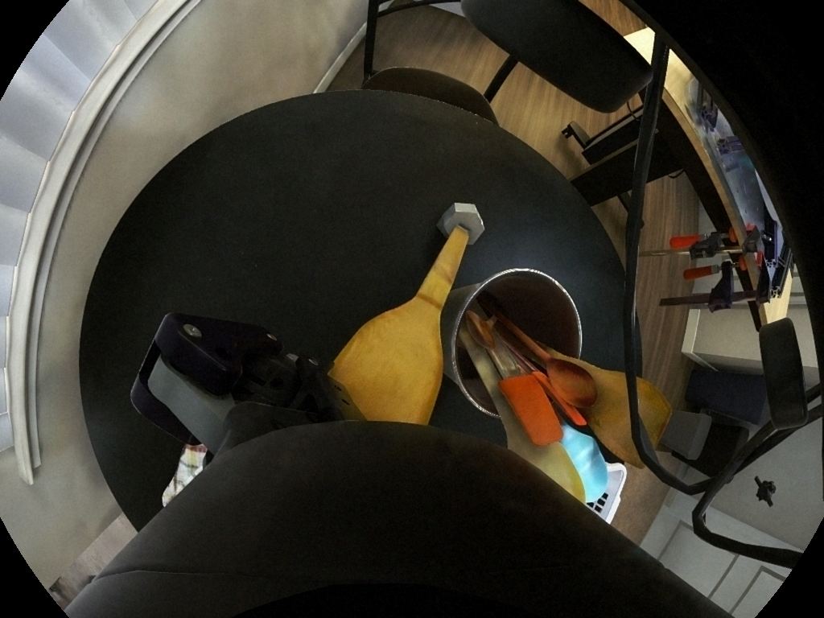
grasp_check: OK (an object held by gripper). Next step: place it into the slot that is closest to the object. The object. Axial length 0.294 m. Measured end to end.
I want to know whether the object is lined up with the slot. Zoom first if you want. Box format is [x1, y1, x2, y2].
[410, 180, 510, 280]
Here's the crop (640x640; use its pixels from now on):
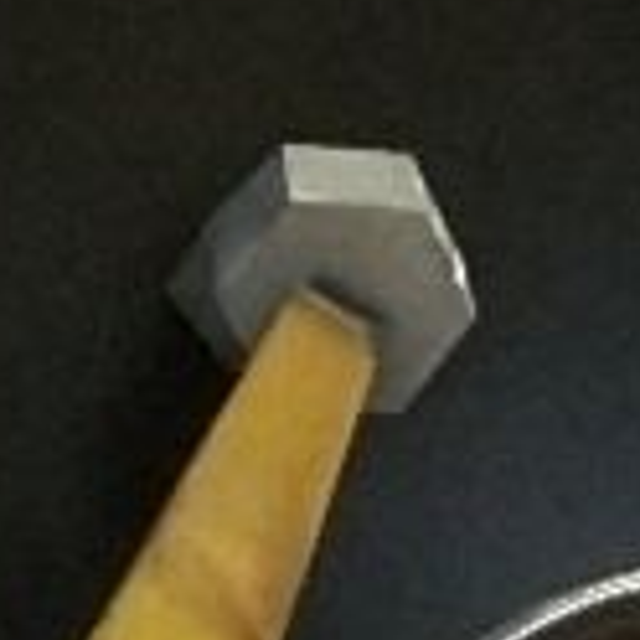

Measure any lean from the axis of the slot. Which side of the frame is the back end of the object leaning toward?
Left

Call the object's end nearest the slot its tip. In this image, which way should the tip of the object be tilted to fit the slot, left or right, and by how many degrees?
Left, 11 degrees

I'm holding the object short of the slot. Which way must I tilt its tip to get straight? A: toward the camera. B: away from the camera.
A

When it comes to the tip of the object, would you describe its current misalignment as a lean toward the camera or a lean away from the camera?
Away

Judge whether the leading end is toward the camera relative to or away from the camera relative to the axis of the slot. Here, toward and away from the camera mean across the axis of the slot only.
Away

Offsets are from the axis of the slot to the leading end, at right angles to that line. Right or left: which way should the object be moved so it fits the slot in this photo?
right

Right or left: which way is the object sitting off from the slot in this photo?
left

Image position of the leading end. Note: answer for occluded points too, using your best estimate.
[331, 328]

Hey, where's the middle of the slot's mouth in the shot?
[346, 308]

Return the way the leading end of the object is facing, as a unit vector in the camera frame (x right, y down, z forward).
[0.30, -0.53, 0.79]

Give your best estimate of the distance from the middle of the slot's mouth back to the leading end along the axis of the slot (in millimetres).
2.7

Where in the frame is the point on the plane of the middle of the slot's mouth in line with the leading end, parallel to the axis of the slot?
[331, 322]

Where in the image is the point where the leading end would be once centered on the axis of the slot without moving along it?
[347, 314]

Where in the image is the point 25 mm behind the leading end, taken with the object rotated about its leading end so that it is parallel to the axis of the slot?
[339, 387]
